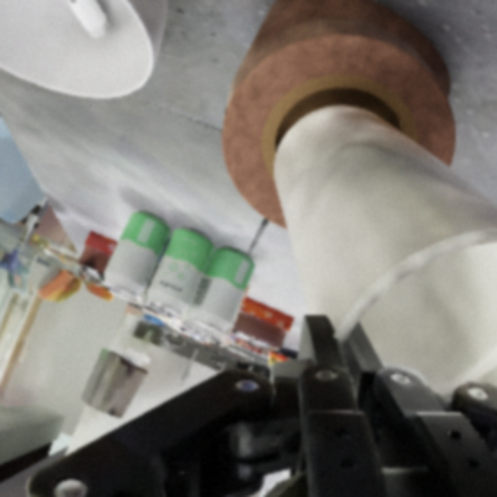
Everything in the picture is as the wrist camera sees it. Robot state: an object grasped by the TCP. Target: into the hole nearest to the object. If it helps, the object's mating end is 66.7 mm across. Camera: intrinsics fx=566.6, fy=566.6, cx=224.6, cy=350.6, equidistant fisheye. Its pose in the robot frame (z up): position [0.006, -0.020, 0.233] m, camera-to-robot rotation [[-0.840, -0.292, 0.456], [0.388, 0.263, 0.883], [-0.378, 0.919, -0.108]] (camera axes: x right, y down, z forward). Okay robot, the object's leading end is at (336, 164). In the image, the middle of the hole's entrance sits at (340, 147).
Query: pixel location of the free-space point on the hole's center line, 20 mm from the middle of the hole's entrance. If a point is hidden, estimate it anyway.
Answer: (344, 165)
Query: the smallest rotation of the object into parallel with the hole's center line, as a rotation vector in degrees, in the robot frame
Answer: [-5, 12, 3]
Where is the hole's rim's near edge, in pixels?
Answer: (329, 88)
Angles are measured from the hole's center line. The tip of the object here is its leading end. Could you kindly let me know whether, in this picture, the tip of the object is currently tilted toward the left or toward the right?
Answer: The tip is tilted toward the left.
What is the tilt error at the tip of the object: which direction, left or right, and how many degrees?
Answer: Left, 12°
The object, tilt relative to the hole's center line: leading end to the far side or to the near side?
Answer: Far side
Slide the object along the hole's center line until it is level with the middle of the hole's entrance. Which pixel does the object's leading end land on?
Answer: (333, 147)
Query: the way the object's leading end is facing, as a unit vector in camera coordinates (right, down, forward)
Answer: [-0.12, -0.66, 0.74]
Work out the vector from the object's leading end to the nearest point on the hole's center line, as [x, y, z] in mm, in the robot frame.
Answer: [-3.4, 0.6, -1.6]
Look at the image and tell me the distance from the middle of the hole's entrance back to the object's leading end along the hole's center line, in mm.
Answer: 17.9 mm
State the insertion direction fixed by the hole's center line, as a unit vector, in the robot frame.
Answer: [0.46, 0.41, -0.79]
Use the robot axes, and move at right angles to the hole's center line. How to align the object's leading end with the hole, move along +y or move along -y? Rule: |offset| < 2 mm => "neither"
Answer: neither
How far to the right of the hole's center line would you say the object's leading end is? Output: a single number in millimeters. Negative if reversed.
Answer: -3.8
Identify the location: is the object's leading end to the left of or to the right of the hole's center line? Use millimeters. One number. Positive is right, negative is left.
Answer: -3.8
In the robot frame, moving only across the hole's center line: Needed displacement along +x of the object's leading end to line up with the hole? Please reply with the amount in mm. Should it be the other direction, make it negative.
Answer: -3.4
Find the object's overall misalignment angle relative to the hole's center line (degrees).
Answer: 13°
